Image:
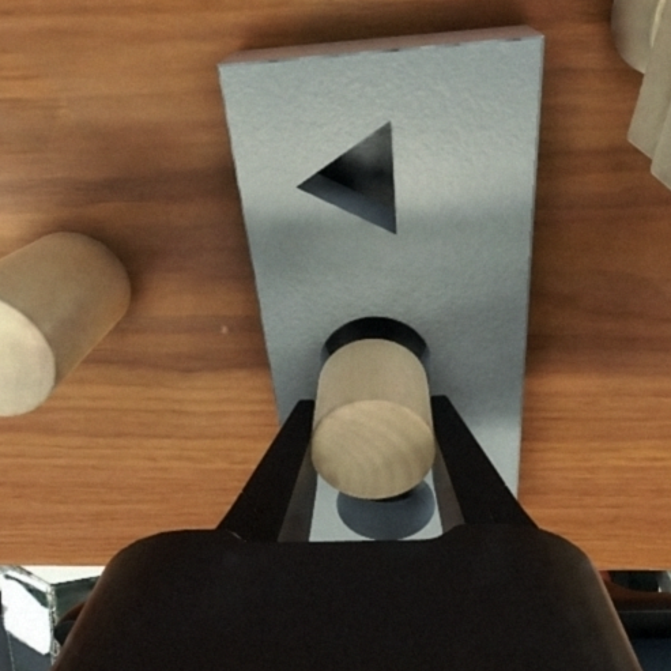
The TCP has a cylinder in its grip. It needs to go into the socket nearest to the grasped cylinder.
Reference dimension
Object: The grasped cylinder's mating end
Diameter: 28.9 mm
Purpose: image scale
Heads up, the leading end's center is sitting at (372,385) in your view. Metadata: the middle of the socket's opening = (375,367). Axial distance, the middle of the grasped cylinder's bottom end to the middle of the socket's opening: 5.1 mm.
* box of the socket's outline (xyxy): [318, 316, 431, 413]
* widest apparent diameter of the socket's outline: 113 px
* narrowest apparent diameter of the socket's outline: 96 px
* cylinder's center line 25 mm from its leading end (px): (372,441)
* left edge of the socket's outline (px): (318,365)
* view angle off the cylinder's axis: 32°
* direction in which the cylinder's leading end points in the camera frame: [0.03, -0.53, 0.85]
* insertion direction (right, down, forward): [0.04, -0.54, 0.84]
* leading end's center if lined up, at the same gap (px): (374,377)
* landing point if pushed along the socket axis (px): (373,374)
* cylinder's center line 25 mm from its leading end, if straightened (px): (371,442)

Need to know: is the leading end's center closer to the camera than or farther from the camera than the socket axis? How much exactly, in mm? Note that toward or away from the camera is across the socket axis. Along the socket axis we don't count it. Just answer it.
farther, 2.5 mm

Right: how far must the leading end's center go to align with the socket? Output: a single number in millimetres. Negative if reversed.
0.5
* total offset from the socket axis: 2.6 mm
